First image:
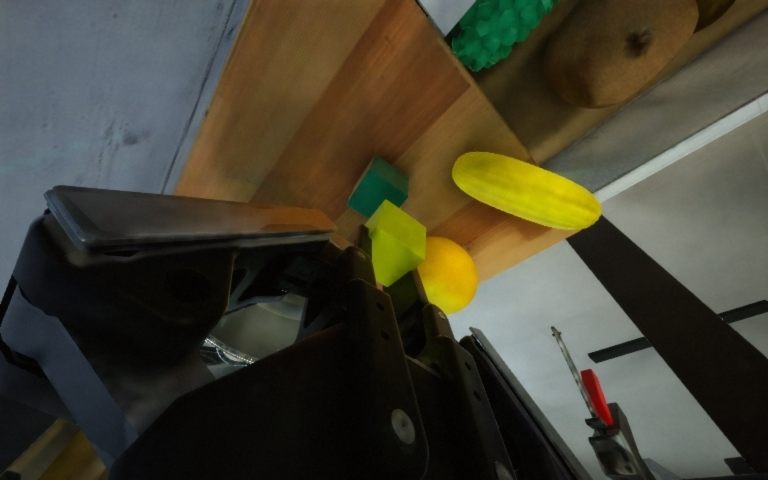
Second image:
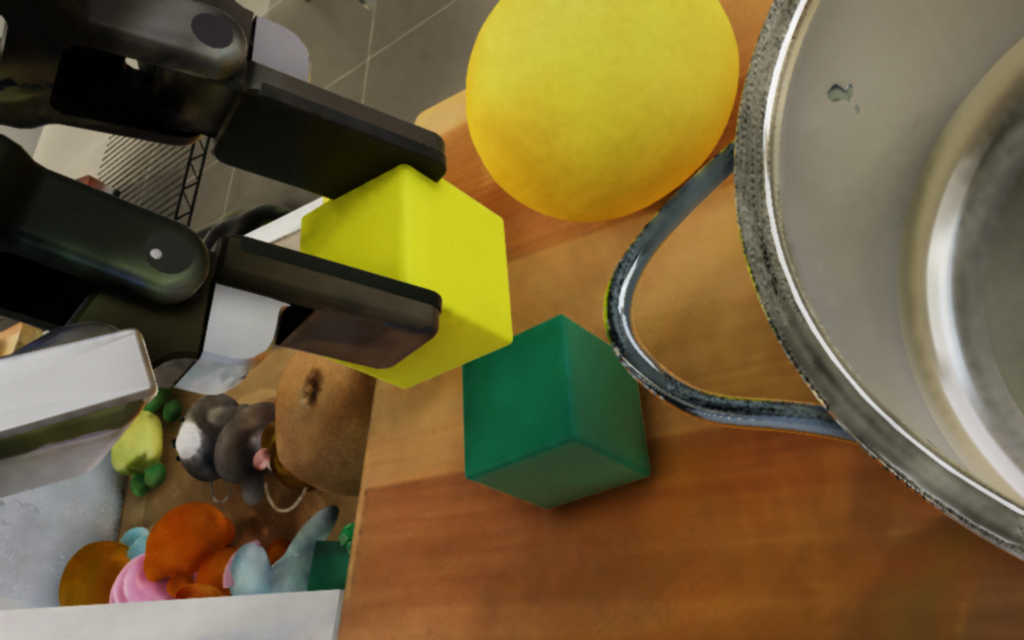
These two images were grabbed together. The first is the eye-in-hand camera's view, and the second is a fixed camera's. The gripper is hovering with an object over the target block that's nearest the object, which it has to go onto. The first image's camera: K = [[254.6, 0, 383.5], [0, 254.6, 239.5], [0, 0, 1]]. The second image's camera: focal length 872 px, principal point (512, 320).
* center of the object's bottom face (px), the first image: (391, 229)
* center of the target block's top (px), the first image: (376, 201)
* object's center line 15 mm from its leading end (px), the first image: (388, 244)
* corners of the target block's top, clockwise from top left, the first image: (368, 169), (409, 197), (383, 228), (345, 205)
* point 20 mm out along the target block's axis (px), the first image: (372, 218)
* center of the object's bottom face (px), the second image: (455, 304)
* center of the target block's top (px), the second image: (512, 395)
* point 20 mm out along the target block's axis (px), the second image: (447, 362)
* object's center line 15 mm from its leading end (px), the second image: (403, 277)
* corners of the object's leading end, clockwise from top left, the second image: (403, 271), (505, 217), (516, 344), (404, 391)
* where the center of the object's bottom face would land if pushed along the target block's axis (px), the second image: (511, 337)
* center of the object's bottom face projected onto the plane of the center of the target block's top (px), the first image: (394, 213)
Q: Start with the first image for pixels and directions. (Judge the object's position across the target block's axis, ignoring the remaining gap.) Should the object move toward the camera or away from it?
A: toward
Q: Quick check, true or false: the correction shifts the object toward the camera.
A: True
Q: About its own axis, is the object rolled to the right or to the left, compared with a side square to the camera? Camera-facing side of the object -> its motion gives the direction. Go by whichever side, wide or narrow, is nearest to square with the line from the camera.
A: right
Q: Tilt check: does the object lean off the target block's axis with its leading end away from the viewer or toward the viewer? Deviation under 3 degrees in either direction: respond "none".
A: none
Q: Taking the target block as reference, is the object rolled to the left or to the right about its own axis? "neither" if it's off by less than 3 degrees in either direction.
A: neither
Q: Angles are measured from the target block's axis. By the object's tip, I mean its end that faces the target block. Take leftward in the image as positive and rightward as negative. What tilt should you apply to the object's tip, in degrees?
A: 3.1°
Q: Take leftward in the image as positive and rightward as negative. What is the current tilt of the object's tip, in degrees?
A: -3.1°
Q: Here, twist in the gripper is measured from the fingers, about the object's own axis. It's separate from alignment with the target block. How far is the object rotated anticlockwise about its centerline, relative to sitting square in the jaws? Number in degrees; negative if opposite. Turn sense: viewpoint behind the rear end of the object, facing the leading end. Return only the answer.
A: 5.0
